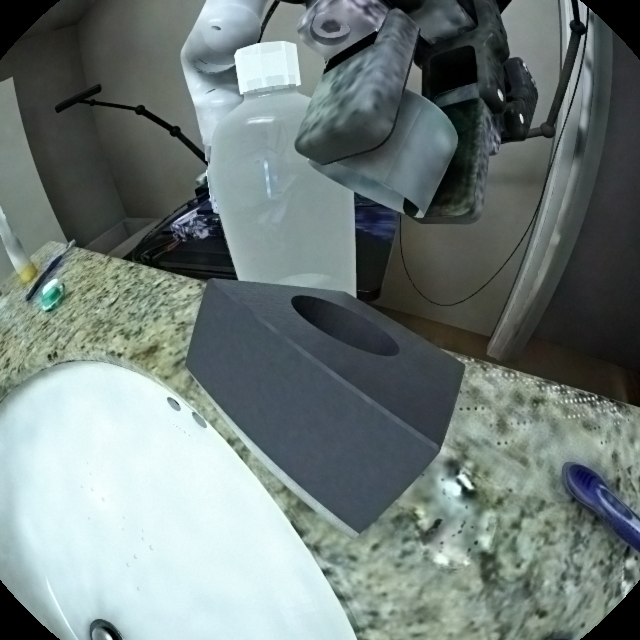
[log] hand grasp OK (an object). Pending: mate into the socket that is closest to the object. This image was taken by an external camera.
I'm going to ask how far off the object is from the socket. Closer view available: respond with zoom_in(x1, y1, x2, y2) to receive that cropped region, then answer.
zoom_in(160, 90, 490, 420)
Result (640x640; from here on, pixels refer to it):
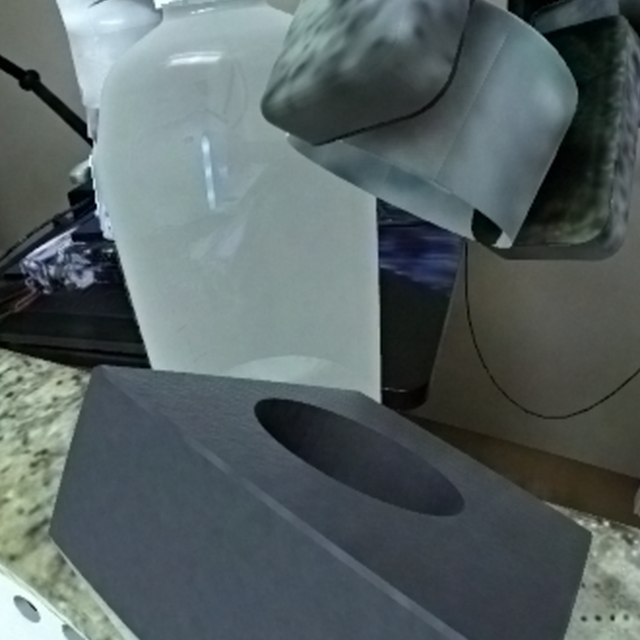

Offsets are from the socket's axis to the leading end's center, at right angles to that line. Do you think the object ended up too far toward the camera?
Yes

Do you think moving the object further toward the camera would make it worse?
Yes

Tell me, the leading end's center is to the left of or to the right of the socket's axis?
left

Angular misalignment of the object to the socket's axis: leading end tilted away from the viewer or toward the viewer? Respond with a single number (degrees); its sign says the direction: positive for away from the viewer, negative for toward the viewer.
+2

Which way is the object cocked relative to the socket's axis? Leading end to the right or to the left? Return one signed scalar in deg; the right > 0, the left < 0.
-1

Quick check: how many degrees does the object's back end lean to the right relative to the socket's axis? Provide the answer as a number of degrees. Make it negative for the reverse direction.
+1
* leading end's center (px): (398, 190)
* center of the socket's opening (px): (362, 451)
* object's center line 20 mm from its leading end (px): (463, 62)
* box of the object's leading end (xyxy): [286, 133, 511, 247]
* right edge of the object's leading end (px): (509, 247)
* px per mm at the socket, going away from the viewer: 1.9
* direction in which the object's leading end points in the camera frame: [-0.42, 0.85, 0.32]
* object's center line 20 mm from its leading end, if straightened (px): (459, 62)
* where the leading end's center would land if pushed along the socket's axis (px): (288, 430)
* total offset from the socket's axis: 12.3 mm
